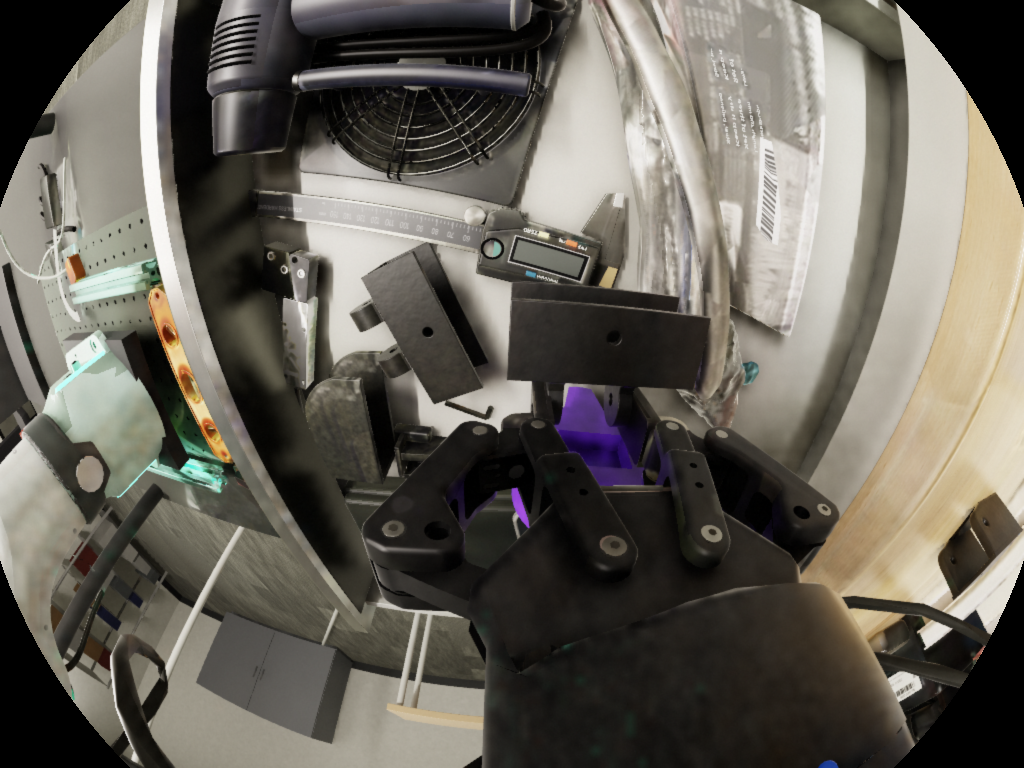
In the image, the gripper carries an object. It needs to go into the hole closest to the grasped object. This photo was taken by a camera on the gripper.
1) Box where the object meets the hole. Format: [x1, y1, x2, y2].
[410, 230, 670, 490]
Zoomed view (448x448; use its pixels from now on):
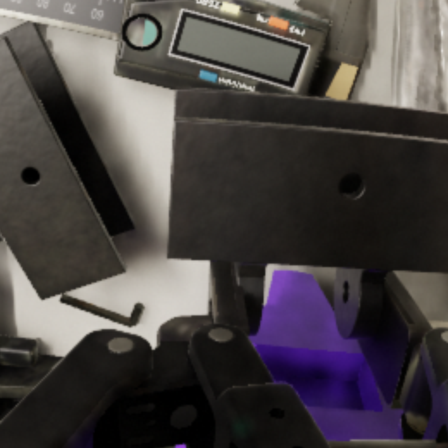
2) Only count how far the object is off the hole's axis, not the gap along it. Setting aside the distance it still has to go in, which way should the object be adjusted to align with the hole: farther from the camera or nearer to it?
Farther
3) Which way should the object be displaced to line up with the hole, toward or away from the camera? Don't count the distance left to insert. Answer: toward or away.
away
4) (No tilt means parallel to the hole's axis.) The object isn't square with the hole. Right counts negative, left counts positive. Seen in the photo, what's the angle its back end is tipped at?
4°
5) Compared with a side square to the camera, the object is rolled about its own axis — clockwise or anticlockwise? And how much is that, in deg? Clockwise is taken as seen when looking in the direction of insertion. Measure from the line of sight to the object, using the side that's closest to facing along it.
14 degrees anticlockwise
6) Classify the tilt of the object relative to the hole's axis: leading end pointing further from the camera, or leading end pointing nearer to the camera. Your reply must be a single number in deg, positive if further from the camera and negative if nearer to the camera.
-3
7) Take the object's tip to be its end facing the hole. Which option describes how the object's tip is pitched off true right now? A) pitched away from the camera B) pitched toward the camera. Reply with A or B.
B
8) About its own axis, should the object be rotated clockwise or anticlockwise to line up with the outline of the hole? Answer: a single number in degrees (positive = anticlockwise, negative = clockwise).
-2
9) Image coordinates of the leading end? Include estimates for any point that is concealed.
(295, 330)
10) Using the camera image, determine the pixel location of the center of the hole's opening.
(314, 376)
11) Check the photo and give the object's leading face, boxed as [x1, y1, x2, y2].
[226, 315, 365, 344]
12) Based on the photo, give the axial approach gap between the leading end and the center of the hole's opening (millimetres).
20.5
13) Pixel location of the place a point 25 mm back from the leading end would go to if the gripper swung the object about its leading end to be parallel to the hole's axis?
(316, 247)
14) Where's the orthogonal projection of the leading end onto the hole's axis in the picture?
(331, 320)
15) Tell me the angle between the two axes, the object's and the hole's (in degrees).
5
